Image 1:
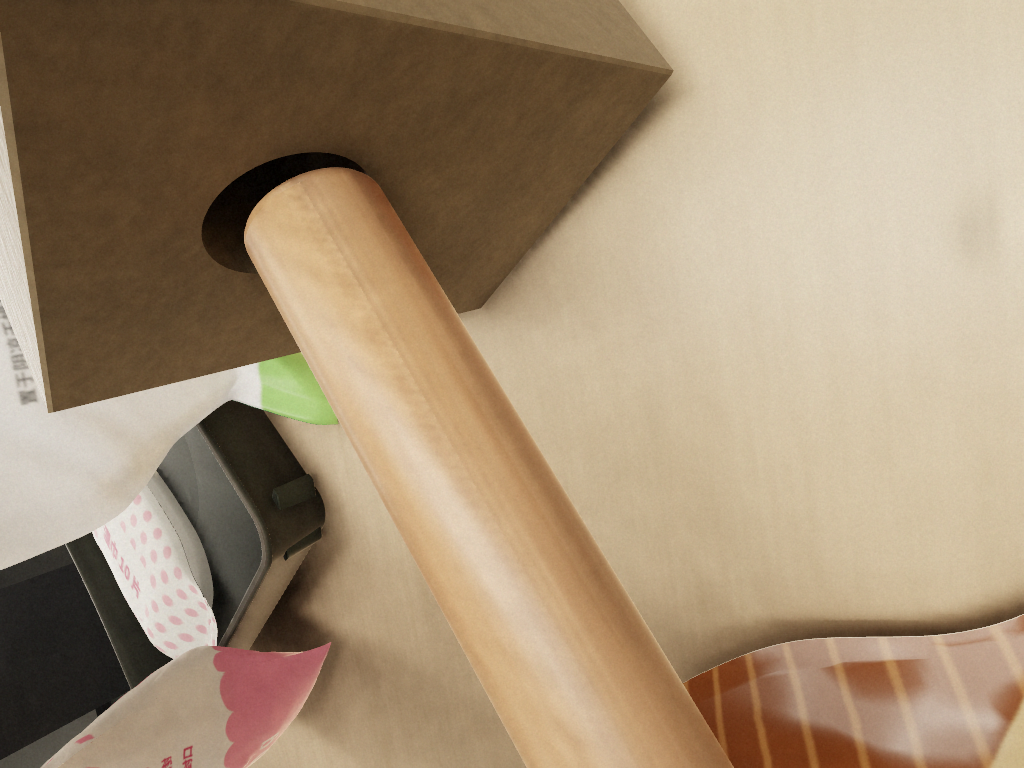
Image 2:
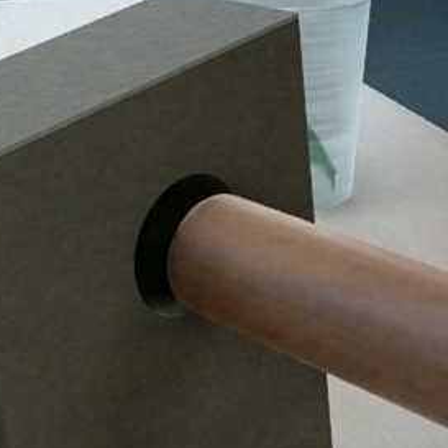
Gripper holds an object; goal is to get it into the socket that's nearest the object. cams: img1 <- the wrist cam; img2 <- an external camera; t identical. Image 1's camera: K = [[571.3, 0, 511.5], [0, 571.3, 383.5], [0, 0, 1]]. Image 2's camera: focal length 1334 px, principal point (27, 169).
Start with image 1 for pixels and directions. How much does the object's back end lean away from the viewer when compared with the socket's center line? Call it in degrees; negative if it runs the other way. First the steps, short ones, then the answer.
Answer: Leading end at (312, 214)
50 mm back along its center line: (457, 465)
If it were straight, that would be at (456, 465)
The difference has a component of 0.9 px away from the viewer
At about 0.82 px/mm, that's 0.9 / 0.82 = 1.1 mm
Its back end leans asin(1.1 / 50) = 1° that way, so its leading end points toward the viewer
Final answer: 1
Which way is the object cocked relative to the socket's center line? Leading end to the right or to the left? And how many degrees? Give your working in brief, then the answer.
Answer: Leading end at (312, 214)
50 mm back along its center line: (457, 465)
If it were straight, that would be at (456, 465)
The difference has a component of 0.5 px to the right
At about 6.51 px/mm, that's 0.5 / 6.51 = 0.1 mm
Its back end leans asin(0.1 / 50) = 0° that way
Final answer: 0°
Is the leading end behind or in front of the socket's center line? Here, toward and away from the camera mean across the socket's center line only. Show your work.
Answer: Image 1: leading end at (312, 214), socket at (293, 218)
Image 2: leading end at (206, 250), socket at (188, 246)
Let g be the gap along the axis, d the offset away from image 1's camera, and s the offset to the right in image 1
s ≈ 3.2 mm
In image 1 it looks 0.6 mm out along the axis: 0.82 g + 0.57 d - 0.01 s = 0.6
In image 2 it looks -0.5 mm across the axis (down is positive): 0.95 d + 0.31 s = -0.5
Solving: g = 1.9 mm, d = -1.6 mm
Final answer: in front
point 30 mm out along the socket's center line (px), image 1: (373, 361)
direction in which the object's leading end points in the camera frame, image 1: [-0.51, -0.84, 0.18]
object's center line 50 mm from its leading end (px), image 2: (410, 333)
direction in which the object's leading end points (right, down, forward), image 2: [-0.61, -0.24, 0.75]
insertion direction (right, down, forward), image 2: [-0.62, -0.23, 0.75]
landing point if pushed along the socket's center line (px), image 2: (200, 247)
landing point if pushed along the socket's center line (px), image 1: (307, 205)
